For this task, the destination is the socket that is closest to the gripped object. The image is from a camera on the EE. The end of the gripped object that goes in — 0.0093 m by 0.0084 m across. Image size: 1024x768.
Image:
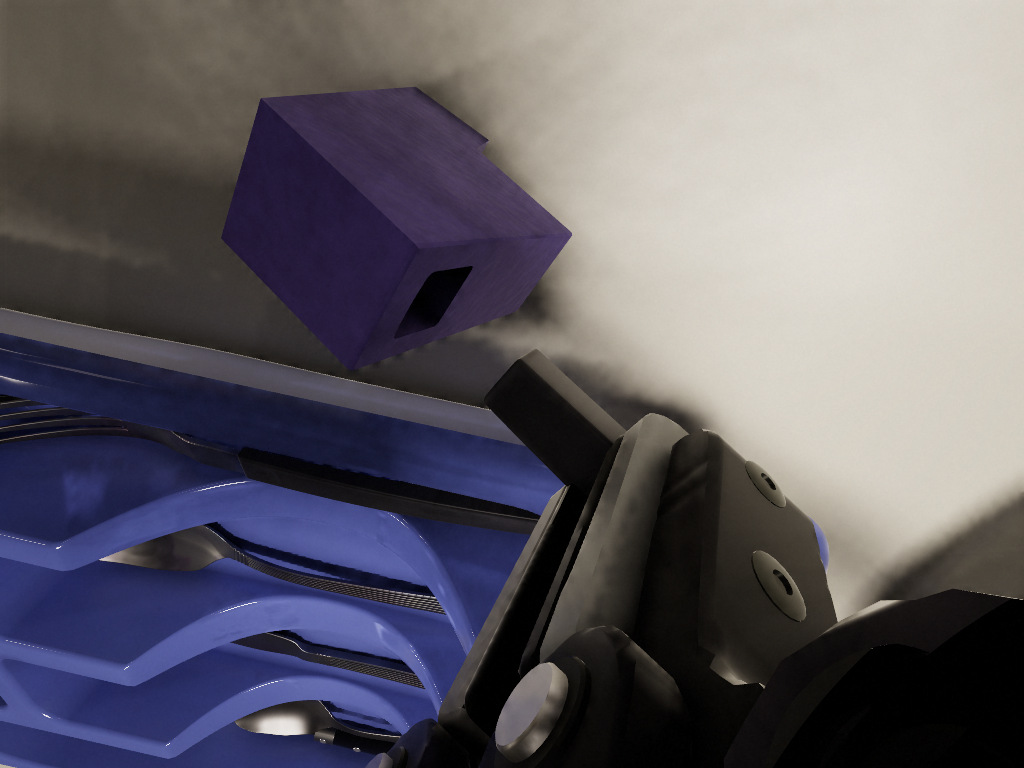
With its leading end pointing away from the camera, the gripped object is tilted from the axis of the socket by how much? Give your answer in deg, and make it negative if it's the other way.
-5
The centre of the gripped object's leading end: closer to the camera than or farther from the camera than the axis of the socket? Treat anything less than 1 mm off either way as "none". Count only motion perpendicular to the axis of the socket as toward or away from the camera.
Farther
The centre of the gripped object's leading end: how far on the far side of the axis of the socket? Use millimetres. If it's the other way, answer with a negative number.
+5.4
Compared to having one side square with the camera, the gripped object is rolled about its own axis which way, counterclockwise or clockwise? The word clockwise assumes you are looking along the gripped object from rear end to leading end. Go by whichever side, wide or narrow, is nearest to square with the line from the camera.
Counterclockwise
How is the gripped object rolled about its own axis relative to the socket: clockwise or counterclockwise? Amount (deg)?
Clockwise, 8°
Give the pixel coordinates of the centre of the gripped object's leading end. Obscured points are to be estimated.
[508, 373]
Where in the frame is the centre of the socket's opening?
[433, 302]
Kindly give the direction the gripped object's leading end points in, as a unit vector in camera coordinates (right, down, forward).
[-0.72, -0.69, 0.07]
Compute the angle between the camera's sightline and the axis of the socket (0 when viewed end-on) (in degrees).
68°
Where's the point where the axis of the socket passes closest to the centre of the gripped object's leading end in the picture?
[502, 369]
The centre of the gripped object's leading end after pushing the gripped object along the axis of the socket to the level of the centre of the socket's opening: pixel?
[444, 311]
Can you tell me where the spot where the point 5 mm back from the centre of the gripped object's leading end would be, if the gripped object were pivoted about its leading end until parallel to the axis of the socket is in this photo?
[534, 397]
